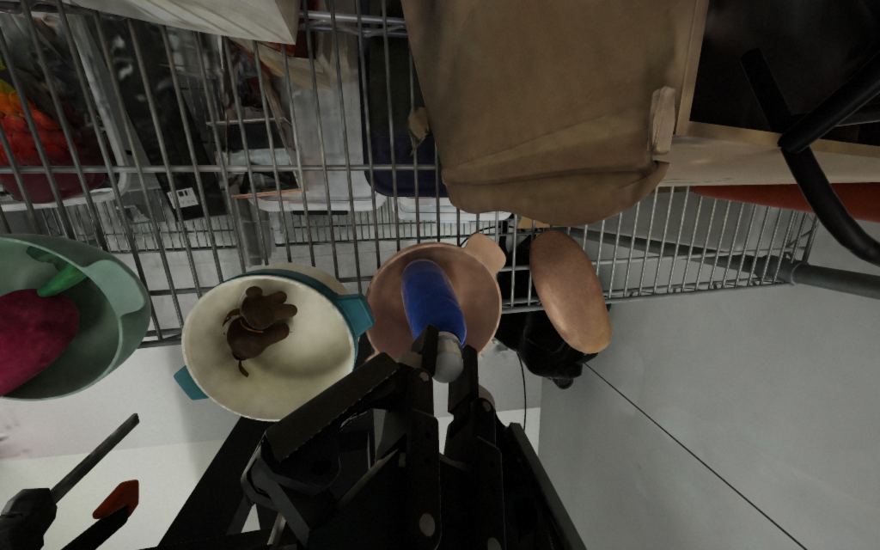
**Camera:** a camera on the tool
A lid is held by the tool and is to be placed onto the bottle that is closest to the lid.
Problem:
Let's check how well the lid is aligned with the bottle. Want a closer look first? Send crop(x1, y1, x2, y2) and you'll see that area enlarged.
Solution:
crop(390, 300, 490, 400)
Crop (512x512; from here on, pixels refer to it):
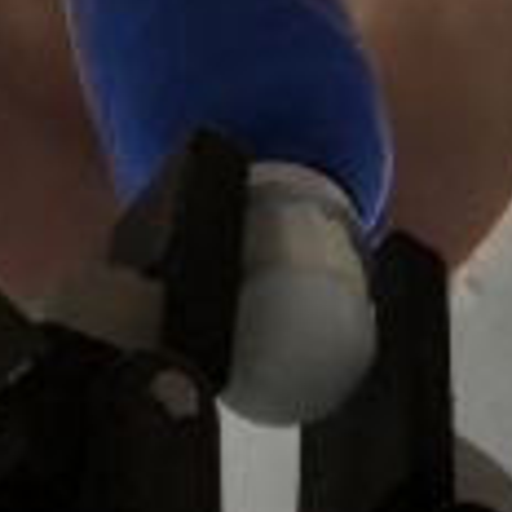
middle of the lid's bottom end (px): [266, 254]
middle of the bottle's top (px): [289, 227]
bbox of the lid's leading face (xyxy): [168, 161, 363, 345]
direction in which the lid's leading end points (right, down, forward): [-0.11, -0.17, 0.98]
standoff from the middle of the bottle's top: 5 mm
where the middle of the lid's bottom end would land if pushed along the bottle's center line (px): [259, 236]
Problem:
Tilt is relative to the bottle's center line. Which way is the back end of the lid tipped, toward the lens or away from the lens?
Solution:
Toward the lens
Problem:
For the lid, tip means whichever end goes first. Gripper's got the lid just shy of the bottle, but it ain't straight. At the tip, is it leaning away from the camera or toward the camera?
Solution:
Away
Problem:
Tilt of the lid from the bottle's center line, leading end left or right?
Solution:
right
